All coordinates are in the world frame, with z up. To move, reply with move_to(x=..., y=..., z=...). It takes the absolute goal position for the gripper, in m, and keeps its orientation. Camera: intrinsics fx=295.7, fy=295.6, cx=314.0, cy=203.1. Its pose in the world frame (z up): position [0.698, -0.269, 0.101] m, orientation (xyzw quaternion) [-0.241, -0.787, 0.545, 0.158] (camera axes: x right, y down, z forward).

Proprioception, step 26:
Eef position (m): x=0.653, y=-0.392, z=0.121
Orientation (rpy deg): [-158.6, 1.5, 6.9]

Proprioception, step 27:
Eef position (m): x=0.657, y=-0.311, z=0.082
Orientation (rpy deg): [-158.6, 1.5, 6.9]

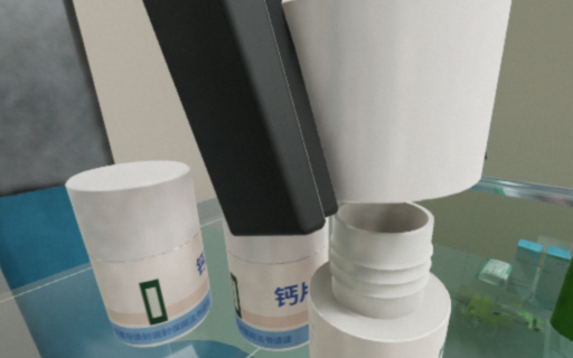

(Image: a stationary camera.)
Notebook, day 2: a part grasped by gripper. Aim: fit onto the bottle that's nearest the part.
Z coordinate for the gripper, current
0.082
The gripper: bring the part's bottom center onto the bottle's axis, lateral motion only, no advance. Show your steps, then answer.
Now at x=0.657, y=-0.311, z=0.082
Move by x=-0.013, y=-0.008, z=0.000
x: 0.657 - 0.013 = 0.644
y: -0.311 - 0.008 = -0.319
z: 0.082 + 0.000 = 0.082
Answer: move_to(x=0.644, y=-0.319, z=0.082)
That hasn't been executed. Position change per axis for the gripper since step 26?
x=0.004, y=0.081, z=-0.039
